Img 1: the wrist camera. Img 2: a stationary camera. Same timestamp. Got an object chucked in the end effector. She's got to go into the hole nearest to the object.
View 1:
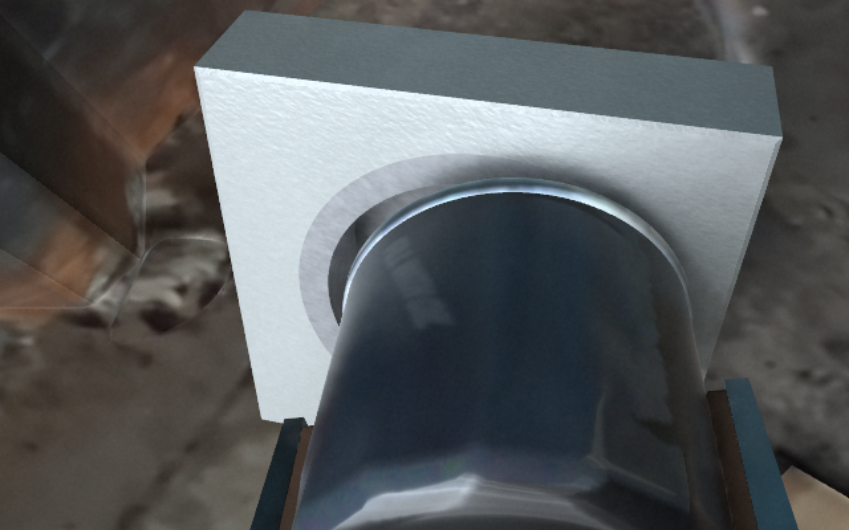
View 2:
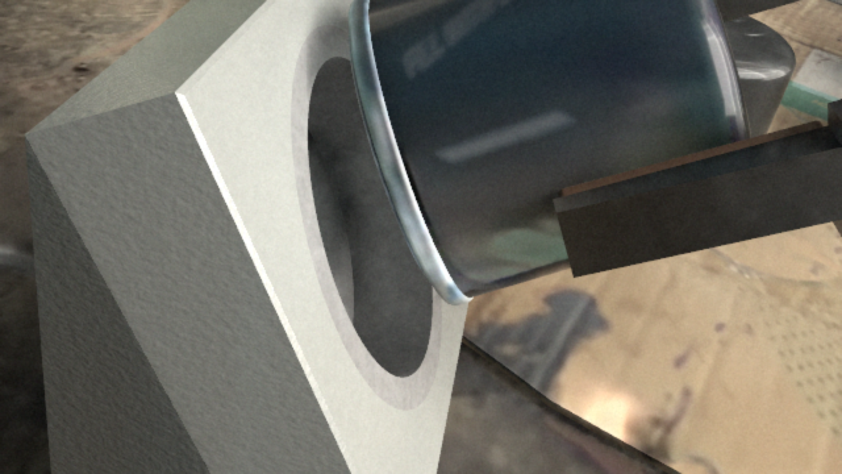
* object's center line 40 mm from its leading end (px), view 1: (509, 478)
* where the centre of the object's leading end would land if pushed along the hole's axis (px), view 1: (519, 290)
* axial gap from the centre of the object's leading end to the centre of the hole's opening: 7.3 mm
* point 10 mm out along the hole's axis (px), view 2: (422, 206)
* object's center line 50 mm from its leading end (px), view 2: (633, 79)
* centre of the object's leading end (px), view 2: (402, 155)
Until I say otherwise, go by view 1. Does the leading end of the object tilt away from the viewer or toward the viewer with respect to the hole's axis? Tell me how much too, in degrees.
away, 3°
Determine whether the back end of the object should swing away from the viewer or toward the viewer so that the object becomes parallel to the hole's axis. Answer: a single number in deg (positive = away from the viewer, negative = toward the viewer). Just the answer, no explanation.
3
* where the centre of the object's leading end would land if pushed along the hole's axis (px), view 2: (371, 162)
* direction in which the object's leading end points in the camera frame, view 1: [0.10, -0.63, 0.77]
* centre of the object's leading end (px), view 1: (514, 314)
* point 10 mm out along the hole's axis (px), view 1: (472, 348)
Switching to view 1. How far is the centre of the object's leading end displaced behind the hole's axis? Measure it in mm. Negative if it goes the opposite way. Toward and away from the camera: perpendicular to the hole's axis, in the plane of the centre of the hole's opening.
-9.9
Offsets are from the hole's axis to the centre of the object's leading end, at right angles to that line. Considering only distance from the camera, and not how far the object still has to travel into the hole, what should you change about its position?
Move it farther from the camera
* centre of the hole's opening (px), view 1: (480, 315)
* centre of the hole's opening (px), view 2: (378, 216)
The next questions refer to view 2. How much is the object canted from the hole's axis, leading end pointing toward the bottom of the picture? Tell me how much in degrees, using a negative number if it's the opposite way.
4
